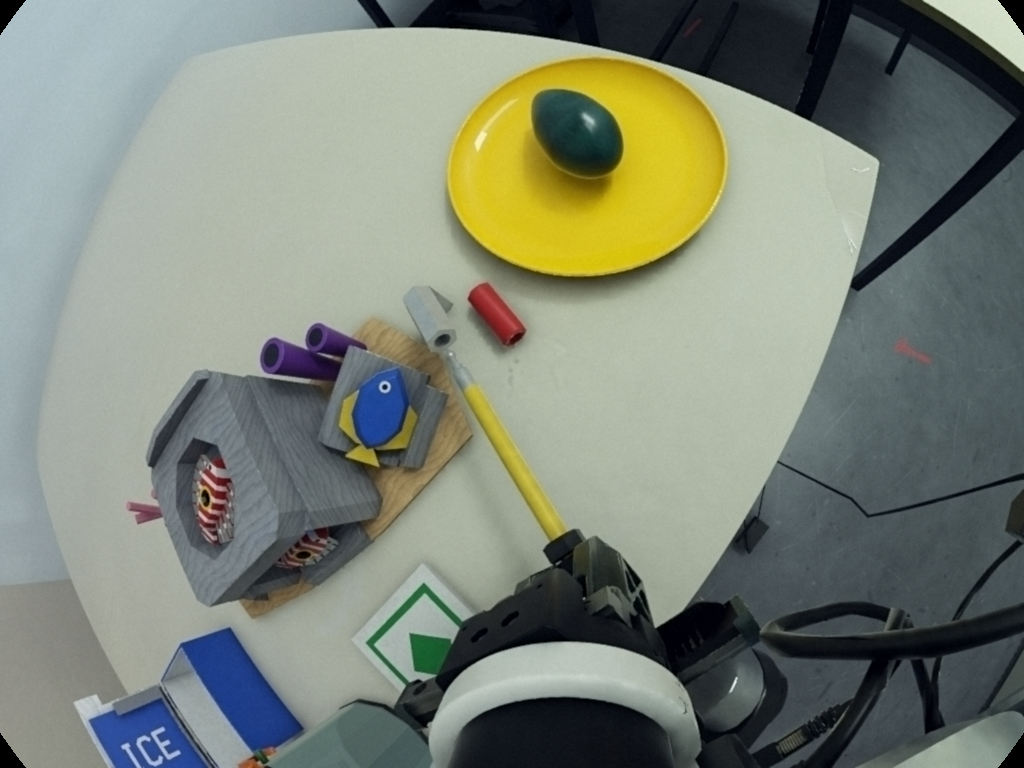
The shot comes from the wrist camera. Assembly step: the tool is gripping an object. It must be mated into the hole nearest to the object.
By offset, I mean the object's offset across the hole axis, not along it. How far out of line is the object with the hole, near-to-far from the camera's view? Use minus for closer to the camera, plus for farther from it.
-2.1 mm

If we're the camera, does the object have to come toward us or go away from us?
away from us

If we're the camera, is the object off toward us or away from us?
toward us
